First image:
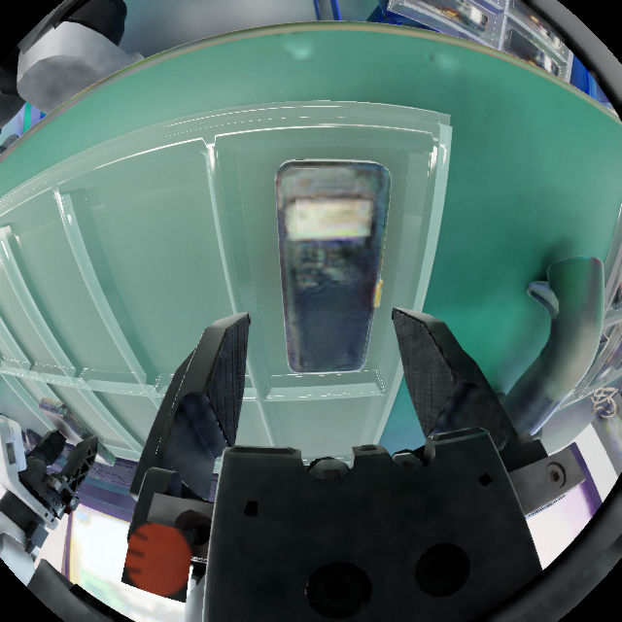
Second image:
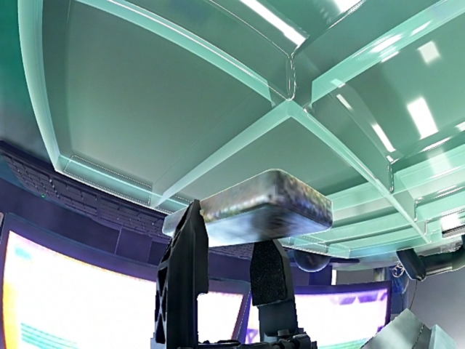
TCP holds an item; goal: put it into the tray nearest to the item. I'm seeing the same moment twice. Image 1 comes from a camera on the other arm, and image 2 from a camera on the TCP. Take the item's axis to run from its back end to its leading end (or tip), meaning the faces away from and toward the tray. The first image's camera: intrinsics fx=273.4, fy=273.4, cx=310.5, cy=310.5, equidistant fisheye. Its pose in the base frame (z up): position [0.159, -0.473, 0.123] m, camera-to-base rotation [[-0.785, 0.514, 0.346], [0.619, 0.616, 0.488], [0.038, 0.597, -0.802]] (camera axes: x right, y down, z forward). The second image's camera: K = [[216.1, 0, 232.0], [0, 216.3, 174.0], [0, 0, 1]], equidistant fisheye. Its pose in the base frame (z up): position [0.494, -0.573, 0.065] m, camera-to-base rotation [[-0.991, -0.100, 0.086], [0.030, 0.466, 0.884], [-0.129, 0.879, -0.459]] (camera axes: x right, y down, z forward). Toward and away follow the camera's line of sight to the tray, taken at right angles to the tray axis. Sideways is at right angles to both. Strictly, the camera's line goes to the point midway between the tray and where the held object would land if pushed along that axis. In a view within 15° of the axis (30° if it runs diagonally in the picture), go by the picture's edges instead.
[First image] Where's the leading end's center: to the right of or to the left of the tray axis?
Left

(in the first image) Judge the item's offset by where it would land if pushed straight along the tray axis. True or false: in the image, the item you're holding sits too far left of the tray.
True

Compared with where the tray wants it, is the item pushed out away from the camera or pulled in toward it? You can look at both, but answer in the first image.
Pushed out

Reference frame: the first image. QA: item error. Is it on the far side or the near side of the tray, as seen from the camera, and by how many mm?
Far side, 8.6 mm

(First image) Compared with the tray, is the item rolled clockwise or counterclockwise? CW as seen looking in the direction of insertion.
Clockwise

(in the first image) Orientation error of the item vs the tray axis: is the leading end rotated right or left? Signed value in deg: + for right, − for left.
1
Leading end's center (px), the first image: [80, 429]
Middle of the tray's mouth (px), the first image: [89, 426]
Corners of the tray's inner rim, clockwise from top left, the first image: [31, 379], [75, 388], [146, 461], [99, 450]
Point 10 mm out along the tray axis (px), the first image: [86, 433]
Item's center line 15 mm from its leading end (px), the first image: [75, 440]
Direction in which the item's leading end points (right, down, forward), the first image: [-0.02, -0.58, 0.81]
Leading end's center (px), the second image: [230, 211]
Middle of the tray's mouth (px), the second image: [246, 205]
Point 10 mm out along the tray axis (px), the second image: [245, 220]
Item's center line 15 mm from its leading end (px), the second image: [227, 235]
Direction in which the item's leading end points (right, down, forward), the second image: [0.13, -0.87, 0.48]
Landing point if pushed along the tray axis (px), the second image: [232, 200]
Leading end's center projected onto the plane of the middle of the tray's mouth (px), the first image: [83, 424]

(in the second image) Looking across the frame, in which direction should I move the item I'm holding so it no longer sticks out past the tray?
To the right.
